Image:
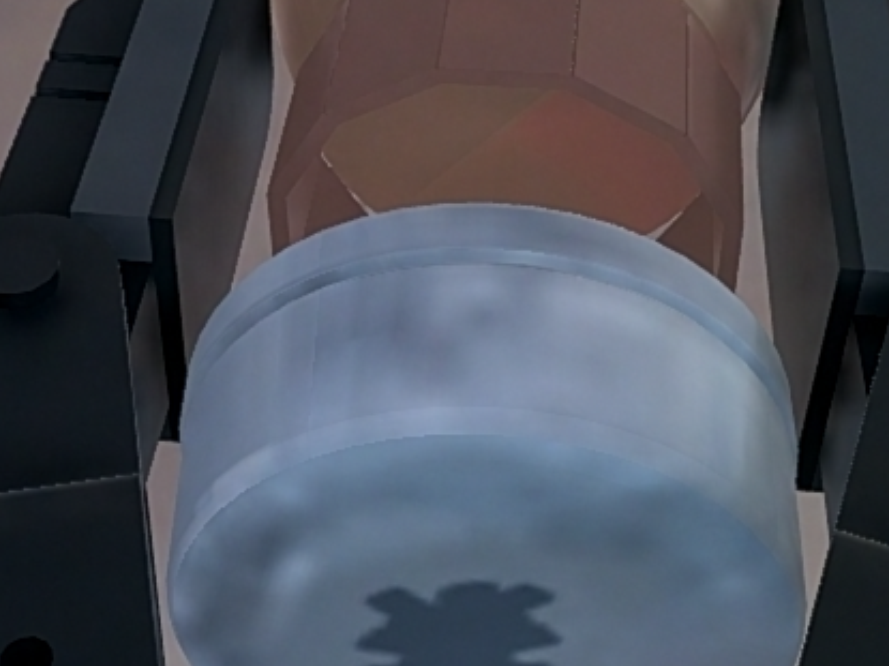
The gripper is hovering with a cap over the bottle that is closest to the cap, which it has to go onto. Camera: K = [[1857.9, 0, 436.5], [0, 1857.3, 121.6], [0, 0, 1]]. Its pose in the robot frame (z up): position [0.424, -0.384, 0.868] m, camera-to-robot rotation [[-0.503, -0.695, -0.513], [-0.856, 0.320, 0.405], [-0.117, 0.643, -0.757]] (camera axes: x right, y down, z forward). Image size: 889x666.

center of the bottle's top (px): (501, 254)
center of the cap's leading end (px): (487, 419)
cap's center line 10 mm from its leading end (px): (481, 540)
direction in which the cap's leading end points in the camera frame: [0.06, -0.65, 0.76]
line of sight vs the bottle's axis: 45°
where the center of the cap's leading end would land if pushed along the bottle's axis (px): (505, 276)
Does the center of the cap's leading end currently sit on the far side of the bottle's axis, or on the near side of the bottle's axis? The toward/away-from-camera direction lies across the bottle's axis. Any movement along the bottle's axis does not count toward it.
far side
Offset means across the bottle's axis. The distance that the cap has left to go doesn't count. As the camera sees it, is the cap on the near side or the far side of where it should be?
the far side
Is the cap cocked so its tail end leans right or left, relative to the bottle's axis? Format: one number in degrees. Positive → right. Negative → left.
3
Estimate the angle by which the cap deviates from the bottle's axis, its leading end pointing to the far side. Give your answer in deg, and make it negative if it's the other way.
0
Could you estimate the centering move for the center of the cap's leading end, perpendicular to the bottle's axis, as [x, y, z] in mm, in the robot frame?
[2.1, -0.9, 0.0]
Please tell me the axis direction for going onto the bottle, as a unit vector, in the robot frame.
[0.00, 0.00, -1.00]
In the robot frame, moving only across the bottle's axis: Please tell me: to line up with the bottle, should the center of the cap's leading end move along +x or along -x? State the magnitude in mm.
+x, 2 mm
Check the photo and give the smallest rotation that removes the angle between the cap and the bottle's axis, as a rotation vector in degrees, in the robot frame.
[-3, 2, 0]
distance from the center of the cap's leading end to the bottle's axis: 2 mm
